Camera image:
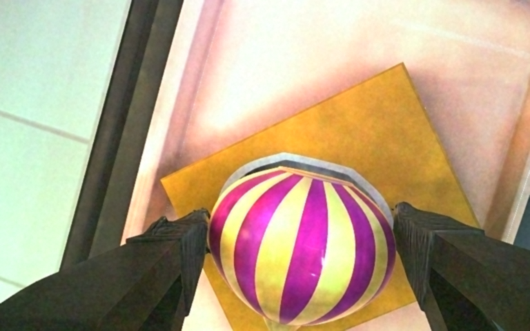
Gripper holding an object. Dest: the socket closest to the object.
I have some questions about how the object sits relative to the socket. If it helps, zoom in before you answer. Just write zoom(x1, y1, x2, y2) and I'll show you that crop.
zoom(190, 51, 470, 331)
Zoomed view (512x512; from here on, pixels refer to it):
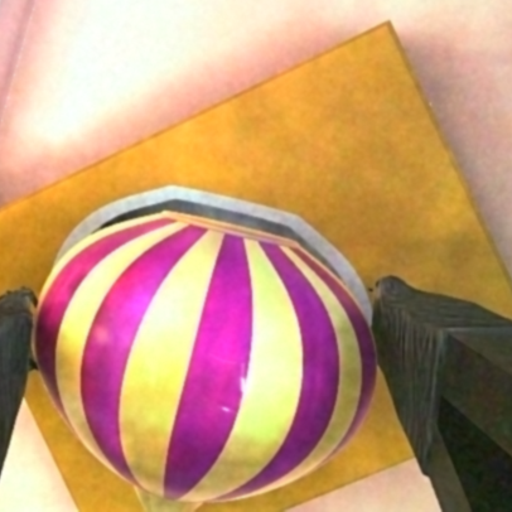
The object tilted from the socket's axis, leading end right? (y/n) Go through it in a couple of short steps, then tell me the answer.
Leading end at [200, 349]
30 mm back along its center line: [213, 395]
If it were straight, that would be at [188, 400]
The difference has a component of 25.2 px right
At about 7.38 px/mm, that's 25.2 / 7.38 = 3.4 mm
Its rear end leans asin(3.4 / 30) = 7° that way, so its leading end points left
Answer: no
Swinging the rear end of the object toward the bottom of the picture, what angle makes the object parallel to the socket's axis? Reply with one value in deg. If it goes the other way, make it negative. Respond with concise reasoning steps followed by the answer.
Leading end at [200, 349]
30 mm back along its center line: [213, 395]
If it were straight, that would be at [188, 400]
The difference has a component of 5.8 px toward the top of the picture
At about 7.23 px/mm, that's 5.8 / 7.23 = 0.8 mm
Its rear end leans asin(0.8 / 30) = 2° that way, so its leading end points toward the bottom of the picture
Answer: +2
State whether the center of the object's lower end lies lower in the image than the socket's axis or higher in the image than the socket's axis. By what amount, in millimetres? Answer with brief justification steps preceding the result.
Leading end at [200, 349], socket at [205, 321]
Gap along the axis ≈ 25.5 mm
Pushed straight in, it lands at [207, 320]
Its miss has a component of 1.6 px toward the top of the picture
Scale that way ≈ 5.02 px/mm
Offset = 1.6 / 5.02 = 0.3 mm
Answer: 0.3 mm higher
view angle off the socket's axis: 12 degrees
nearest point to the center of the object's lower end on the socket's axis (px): [198, 351]
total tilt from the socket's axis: 7 degrees
